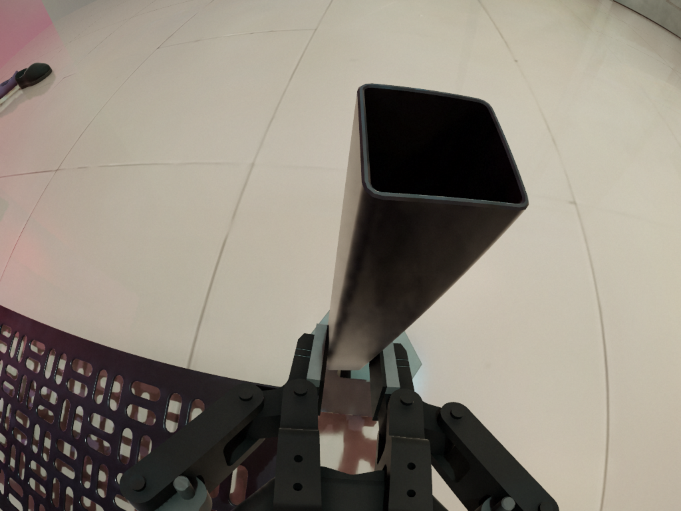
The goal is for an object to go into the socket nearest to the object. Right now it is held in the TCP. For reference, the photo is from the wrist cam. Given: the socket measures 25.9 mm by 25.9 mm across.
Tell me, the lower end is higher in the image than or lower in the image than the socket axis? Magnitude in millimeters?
0.5 mm higher

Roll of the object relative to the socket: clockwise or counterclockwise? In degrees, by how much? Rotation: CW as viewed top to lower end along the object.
6° counterclockwise

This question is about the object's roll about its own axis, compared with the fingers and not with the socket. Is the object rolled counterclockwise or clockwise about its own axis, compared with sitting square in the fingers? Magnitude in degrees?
6° counterclockwise

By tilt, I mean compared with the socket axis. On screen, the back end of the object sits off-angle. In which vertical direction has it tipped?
Down

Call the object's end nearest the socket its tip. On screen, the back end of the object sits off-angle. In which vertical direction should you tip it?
Up

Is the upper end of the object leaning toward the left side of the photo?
No

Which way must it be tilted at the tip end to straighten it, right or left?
right

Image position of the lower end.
[343, 352]

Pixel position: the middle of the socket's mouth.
[358, 359]

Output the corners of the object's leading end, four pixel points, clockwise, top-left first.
[326, 335], [361, 335], [361, 370], [325, 370]

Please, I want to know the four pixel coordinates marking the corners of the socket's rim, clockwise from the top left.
[341, 339], [379, 342], [376, 380], [336, 376]

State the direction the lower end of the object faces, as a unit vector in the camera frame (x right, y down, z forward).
[-0.07, 0.43, 0.90]

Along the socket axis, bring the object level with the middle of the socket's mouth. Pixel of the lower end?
[345, 359]

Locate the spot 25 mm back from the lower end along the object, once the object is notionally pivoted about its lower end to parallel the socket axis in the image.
[342, 343]

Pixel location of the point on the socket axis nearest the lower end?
[358, 353]
